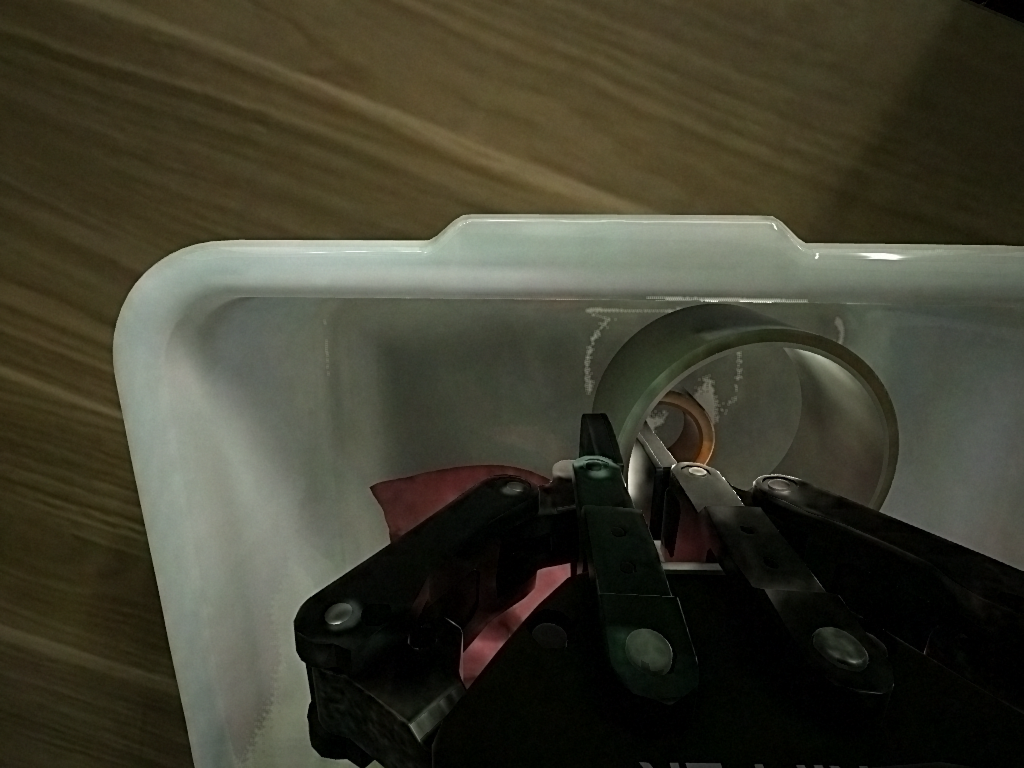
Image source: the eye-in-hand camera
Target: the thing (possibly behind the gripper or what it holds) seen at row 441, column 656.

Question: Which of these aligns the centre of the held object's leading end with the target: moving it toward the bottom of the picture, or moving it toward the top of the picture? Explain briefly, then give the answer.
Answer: Leading end at (701, 417), target at (656, 441)
Gap along the axis ≈ 10.2 mm
Pushed straight on, it lands at (694, 408)
Its miss has a component of 33.3 px toward the top of the picture
Scale that way ≈ 2.33 px/mm
Offset = 33.3 / 2.33 = 14.3 mm
Answer: Down
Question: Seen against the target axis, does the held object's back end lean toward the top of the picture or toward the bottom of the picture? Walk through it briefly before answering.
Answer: Leading end at (701, 417)
30 mm back along its center line: (733, 450)
If it were straight, that would be at (729, 447)
The difference has a component of 3.0 px toward the bottom of the picture
At about 2.87 px/mm, that's 3.0 / 2.87 = 1.0 mm
Its back end leans asin(1.0 / 30) = 2° that way, so its leading end points toward the top of the picture
Answer: Down
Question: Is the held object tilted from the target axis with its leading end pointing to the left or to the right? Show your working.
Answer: Leading end at (701, 417)
30 mm back along its center line: (733, 450)
If it were straight, that would be at (729, 447)
The difference has a component of 4.5 px to the right
At about 3.14 px/mm, that's 4.5 / 3.14 = 1.4 mm
Its back end leans asin(1.4 / 30) = 3° that way, so its leading end points to the left
Answer: Left
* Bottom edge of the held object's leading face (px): (689, 516)
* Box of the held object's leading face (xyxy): [591, 303, 814, 516]
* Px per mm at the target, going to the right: 2.5
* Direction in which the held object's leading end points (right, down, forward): [0.01, -0.30, 0.95]
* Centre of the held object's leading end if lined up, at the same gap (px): (661, 451)
